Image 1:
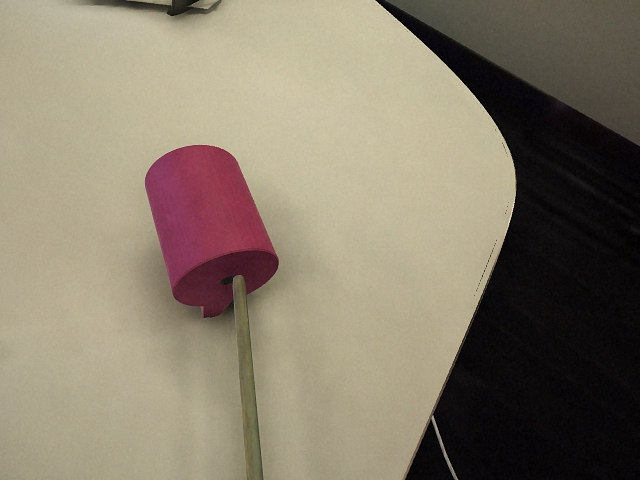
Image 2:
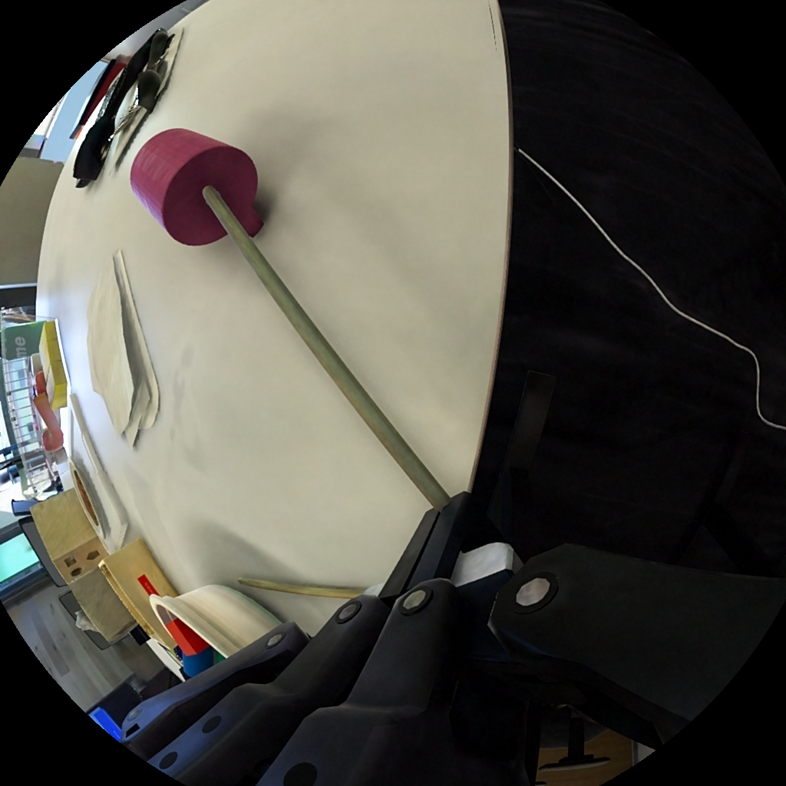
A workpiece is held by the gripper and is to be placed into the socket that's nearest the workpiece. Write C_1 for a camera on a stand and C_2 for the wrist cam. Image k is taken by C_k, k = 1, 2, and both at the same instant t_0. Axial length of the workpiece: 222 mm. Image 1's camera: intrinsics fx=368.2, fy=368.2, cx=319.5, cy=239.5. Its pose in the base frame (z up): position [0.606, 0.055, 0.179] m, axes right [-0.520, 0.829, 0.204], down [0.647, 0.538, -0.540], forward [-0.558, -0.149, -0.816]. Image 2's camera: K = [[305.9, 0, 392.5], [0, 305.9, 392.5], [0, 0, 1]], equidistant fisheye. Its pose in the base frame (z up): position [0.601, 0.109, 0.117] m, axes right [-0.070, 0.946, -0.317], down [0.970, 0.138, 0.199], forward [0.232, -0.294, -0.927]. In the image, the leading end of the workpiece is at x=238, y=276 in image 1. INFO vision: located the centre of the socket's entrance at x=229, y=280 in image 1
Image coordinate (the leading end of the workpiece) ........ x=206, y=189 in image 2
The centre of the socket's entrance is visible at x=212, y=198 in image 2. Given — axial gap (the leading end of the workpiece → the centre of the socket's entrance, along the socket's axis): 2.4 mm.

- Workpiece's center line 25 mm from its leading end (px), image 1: x=243, y=344
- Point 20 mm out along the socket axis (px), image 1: x=245, y=328
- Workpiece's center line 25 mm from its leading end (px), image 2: x=234, y=228
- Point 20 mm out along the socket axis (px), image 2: x=238, y=216
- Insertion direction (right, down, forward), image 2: [-0.75, -0.66, 0.11]
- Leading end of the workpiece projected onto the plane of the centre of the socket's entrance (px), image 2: x=204, y=187
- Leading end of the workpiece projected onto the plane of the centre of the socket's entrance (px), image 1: x=236, y=271
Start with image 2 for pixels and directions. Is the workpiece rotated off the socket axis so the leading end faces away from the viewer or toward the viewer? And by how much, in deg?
6° toward
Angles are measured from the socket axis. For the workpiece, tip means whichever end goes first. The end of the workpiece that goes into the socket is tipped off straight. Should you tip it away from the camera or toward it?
away
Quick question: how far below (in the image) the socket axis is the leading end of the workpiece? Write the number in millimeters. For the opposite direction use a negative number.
-1
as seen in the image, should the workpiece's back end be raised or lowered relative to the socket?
it should be raised.
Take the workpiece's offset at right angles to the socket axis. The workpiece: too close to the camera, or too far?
Too close
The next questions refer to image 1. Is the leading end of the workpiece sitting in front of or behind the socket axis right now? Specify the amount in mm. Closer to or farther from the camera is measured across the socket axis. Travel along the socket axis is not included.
6 mm in front
